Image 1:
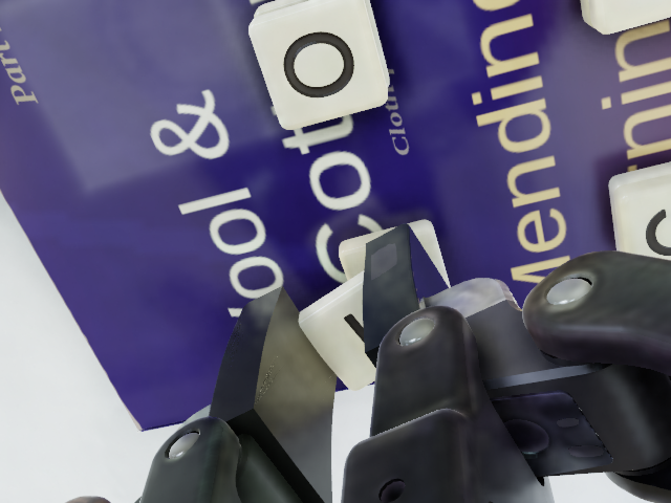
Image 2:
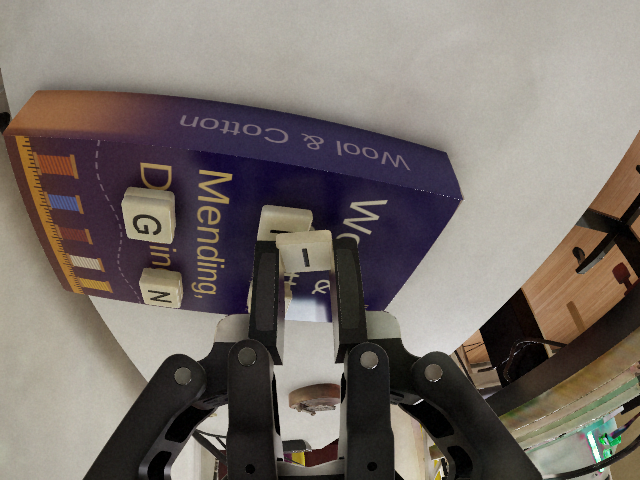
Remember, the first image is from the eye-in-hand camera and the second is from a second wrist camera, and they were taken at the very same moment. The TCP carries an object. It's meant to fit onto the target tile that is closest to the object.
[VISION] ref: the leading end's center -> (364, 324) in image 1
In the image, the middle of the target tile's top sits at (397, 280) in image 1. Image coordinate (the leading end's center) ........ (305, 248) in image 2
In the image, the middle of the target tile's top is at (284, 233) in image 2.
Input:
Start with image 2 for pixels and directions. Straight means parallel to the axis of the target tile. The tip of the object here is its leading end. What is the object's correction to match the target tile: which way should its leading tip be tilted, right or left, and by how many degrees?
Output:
Left, 3 degrees

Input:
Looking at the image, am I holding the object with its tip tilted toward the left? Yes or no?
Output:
No

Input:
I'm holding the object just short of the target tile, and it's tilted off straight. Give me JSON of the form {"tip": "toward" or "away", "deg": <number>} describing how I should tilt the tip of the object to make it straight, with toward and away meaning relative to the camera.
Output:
{"tip": "away", "deg": 4}

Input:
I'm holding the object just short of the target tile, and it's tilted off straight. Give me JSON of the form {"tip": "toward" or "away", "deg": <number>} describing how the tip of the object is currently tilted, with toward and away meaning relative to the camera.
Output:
{"tip": "toward", "deg": 4}

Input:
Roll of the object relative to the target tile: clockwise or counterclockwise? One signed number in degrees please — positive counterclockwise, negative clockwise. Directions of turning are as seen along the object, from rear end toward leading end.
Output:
19

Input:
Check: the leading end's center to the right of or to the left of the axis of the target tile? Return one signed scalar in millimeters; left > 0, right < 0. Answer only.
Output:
-8

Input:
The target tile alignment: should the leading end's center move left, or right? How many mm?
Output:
8 mm left
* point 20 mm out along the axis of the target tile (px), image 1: (401, 340)
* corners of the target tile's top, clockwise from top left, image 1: (335, 252), (432, 226), (456, 307), (364, 330)
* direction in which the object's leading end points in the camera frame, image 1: [0.02, -0.42, 0.91]
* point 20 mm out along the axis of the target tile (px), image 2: (285, 274)
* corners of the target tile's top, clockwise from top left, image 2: (262, 211), (314, 217), (303, 251), (256, 247)
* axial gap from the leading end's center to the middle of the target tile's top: 9 mm
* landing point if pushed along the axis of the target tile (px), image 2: (304, 230)
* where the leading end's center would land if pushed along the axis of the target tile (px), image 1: (363, 299)

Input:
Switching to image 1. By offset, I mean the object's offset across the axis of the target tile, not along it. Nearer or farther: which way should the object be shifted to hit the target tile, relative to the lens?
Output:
Nearer
